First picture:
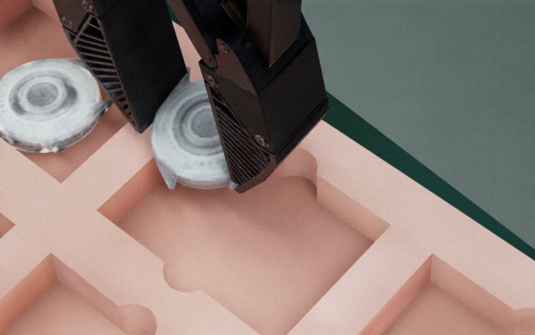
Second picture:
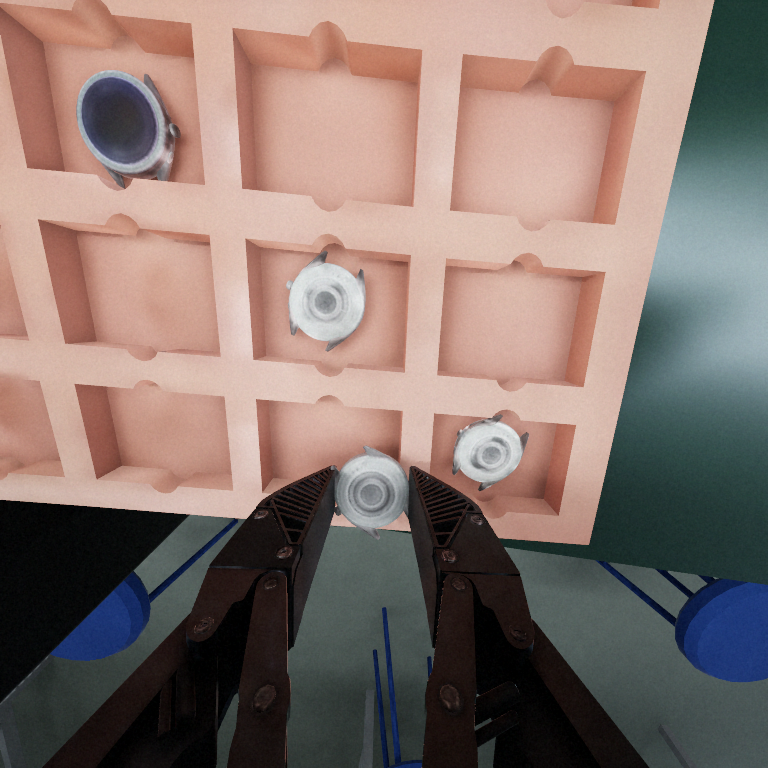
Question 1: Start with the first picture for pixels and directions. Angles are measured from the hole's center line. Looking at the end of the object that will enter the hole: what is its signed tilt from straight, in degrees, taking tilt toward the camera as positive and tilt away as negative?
-7°
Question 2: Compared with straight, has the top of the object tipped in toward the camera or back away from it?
It has tipped 7 degrees in toward the camera.
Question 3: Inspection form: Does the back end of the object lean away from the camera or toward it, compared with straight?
The back end leans 7° toward the camera.
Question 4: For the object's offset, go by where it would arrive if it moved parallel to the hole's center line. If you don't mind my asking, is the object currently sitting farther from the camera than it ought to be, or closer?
farther
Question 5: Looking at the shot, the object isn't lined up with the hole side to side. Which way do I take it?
Right
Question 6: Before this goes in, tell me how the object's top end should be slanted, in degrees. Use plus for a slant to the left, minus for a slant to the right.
-7°
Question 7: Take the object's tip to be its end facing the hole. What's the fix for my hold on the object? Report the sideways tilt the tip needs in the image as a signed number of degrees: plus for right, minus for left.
-7°
